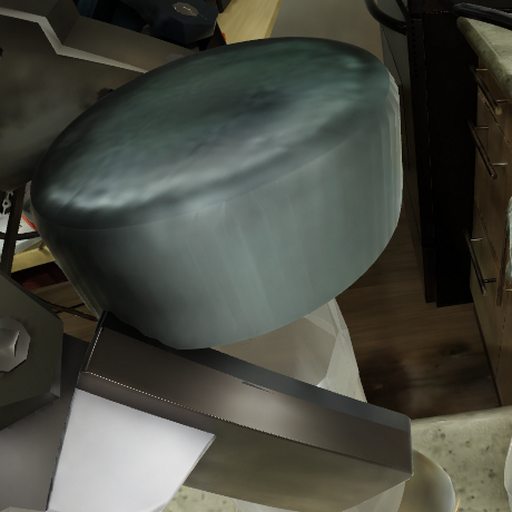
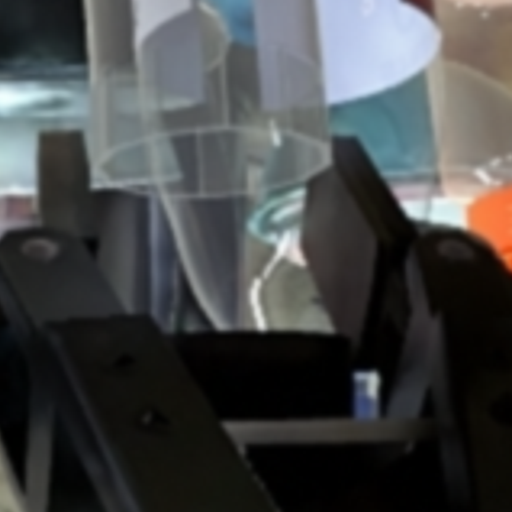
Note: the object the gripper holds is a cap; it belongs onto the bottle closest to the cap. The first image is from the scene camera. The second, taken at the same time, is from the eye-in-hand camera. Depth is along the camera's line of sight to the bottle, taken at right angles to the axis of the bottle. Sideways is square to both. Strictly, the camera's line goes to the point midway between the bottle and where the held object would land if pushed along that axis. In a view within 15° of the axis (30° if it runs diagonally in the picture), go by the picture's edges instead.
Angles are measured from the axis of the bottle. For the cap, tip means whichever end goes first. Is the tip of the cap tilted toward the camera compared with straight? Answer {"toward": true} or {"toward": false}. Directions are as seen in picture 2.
{"toward": true}

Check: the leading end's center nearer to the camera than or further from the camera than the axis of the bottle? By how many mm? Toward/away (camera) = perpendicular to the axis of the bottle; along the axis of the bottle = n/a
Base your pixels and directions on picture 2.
Further, 7.4 mm

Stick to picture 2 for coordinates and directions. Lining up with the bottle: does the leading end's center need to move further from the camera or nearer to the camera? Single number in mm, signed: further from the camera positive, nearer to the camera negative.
-7.4

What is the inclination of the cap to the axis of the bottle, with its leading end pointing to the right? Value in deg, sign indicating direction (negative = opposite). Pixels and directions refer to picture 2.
+1
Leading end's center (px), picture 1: (232, 213)
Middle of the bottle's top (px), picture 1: (238, 345)
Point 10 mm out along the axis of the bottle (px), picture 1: (216, 303)
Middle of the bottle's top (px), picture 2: (212, 166)
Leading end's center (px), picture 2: (214, 345)
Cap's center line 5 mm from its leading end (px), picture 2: (214, 379)
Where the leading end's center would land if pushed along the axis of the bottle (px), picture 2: (208, 180)
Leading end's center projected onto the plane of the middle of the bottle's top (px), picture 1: (282, 338)

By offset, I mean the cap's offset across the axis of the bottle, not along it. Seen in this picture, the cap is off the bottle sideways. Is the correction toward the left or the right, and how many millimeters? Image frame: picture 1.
Toward the left, 6.8 mm

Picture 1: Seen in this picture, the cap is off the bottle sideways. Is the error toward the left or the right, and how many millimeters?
Toward the right, 6.8 mm
